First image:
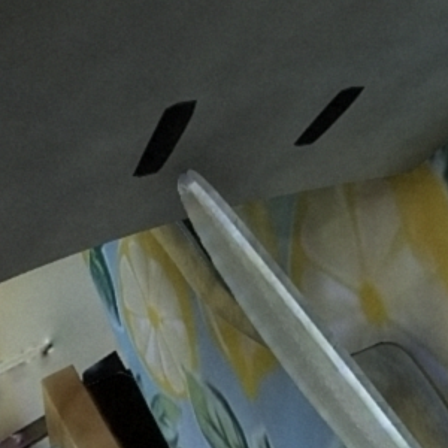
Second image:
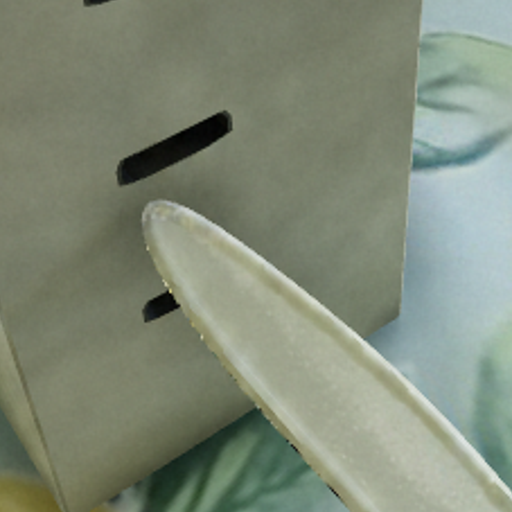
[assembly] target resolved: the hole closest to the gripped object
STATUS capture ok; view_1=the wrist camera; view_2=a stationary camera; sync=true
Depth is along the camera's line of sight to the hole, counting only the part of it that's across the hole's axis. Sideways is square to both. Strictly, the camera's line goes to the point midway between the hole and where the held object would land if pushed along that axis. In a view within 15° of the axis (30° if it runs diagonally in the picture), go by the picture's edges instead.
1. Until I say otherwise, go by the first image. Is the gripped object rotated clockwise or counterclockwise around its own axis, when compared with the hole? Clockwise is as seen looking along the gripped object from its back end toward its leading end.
Counterclockwise

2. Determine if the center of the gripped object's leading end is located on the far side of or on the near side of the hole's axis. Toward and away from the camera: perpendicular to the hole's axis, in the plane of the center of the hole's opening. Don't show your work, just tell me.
Far side

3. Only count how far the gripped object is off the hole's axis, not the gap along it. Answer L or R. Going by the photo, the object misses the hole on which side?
R

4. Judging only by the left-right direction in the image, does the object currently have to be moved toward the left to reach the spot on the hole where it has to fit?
Yes

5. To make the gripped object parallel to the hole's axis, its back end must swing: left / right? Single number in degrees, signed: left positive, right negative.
+13.7

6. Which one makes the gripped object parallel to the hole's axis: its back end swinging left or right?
Left
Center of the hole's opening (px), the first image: (164, 140)
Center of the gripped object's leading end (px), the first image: (181, 175)
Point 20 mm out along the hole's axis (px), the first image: (207, 271)
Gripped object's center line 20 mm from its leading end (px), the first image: (254, 279)
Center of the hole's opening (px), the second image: (175, 148)
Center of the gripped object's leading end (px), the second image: (148, 204)
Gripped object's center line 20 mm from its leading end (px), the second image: (256, 320)
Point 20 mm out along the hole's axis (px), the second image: (265, 254)
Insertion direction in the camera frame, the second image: [-0.58, -0.58, 0.58]
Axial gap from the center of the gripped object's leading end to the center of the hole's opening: 3 mm
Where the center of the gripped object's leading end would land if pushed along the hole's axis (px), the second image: (137, 191)
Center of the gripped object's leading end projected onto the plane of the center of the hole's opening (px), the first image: (176, 160)
